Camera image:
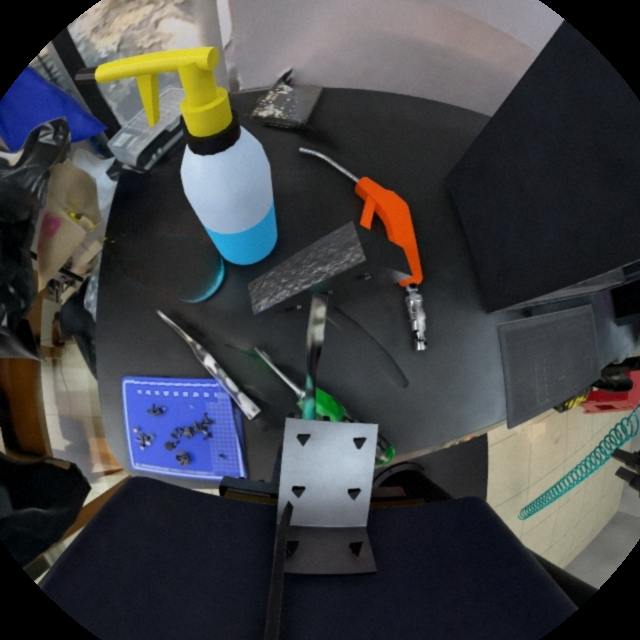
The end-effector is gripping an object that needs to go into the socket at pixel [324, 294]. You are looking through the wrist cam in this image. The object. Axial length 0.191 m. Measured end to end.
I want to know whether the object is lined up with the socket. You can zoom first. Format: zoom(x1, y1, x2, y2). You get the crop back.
zoom(280, 260, 380, 360)
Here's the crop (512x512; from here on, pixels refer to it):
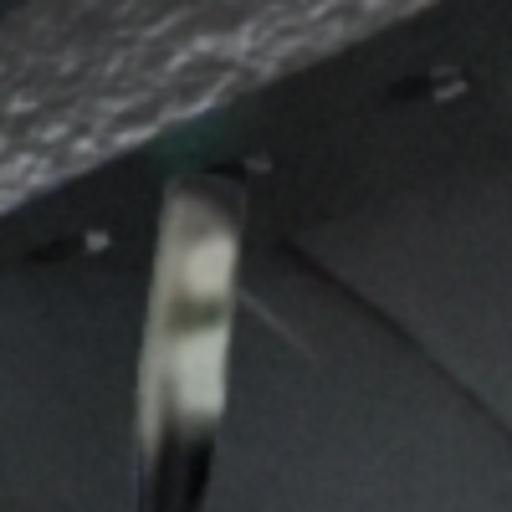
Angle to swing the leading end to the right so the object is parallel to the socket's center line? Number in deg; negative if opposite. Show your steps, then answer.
Leading end at [206, 183]
30 mm back along its center line: [177, 394]
If it were straight, that would be at [260, 390]
The difference has a component of 80.6 px to the left
At about 7.35 px/mm, that's 80.6 / 7.35 = 11.0 mm
Its rear end leans asin(11.0 / 30) = 22° that way, so its leading end points to the right
Answer: -22
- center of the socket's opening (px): [227, 176]
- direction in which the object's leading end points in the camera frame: [0.13, -0.97, 0.19]
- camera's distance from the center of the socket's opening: 20.9 cm
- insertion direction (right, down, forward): [-0.25, -0.96, 0.15]
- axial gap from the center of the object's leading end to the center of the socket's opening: 4.2 mm
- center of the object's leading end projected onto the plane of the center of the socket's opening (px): [199, 155]
